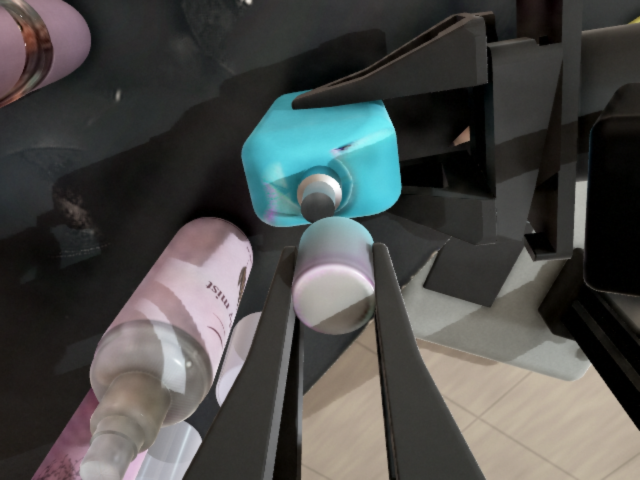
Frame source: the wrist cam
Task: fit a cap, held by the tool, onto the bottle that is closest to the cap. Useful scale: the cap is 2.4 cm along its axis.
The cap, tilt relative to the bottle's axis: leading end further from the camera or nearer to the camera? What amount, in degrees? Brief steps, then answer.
If it were straight, the cap would be seen about 26° from end-on
It's seen about 31° from end-on
Its back end leans 31 - 26 = 5° further from the camera, so its leading end points nearer to the camera
So: nearer, 5°

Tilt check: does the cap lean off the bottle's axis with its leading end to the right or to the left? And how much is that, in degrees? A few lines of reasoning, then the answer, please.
Leading end at (336, 250)
20 mm back along its center line: (334, 291)
If it were straight, that would be at (336, 285)
The difference has a component of 1.7 px to the left
At about 4.08 px/mm, that's 1.7 / 4.08 = 0.4 mm
Its back end leans asin(0.4 / 20) = 1° that way, so its leading end points to the right
So: right, 1°

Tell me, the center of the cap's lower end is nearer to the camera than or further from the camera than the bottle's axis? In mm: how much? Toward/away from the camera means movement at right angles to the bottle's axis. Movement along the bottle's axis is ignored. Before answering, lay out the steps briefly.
Leading end at (336, 250), bottle at (317, 208)
Gap along the axis ≈ 8.9 mm
Pushed straight on, it lands at (336, 236)
Its miss has a component of 27.2 px further from the camera
Scale that way ≈ 3.15 px/mm
Offset = 27.2 / 3.15 = 8.6 mm
So: further, 8.6 mm
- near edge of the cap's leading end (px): (338, 216)
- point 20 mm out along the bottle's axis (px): (314, 237)
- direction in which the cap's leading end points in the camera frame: [0.06, -0.50, 0.87]
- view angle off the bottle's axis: 21°
